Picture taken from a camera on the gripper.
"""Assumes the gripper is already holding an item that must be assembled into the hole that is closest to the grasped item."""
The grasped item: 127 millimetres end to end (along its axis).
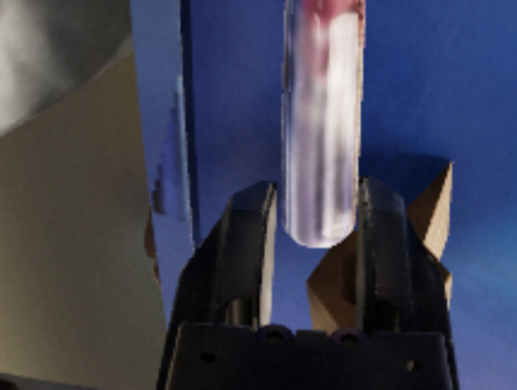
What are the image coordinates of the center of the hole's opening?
(378, 277)

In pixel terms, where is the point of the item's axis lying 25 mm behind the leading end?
(320, 145)

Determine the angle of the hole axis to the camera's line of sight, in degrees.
34

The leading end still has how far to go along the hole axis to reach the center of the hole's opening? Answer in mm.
26 mm

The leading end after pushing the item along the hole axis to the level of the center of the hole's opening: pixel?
(324, 292)

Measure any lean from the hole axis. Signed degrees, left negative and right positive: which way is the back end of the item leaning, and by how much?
+5°

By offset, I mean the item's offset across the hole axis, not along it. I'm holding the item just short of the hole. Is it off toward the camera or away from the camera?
It's off toward the camera.

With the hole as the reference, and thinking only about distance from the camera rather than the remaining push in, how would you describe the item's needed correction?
Further from the camera

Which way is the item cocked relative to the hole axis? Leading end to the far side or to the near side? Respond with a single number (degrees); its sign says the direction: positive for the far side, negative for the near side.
-12

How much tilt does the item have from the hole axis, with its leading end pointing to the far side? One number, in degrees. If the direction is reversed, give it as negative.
-12
